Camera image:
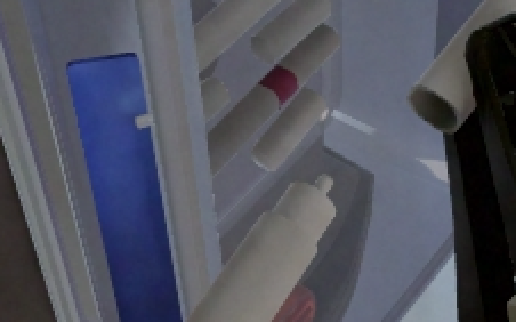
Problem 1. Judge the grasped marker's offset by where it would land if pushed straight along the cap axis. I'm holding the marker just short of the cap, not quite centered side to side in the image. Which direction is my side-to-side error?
Leftward.
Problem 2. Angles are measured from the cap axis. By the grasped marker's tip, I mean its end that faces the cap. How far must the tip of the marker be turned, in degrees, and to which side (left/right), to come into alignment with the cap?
4 degrees, right
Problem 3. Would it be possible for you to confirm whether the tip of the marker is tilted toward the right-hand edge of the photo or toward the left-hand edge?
It is tilted toward the left-hand edge.
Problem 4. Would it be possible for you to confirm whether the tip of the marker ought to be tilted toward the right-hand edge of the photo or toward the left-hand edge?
It ought to be tilted toward the right-hand edge.
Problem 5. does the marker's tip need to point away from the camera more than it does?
no
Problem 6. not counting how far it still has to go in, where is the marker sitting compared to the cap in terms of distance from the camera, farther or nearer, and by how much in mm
nearer, 2 mm
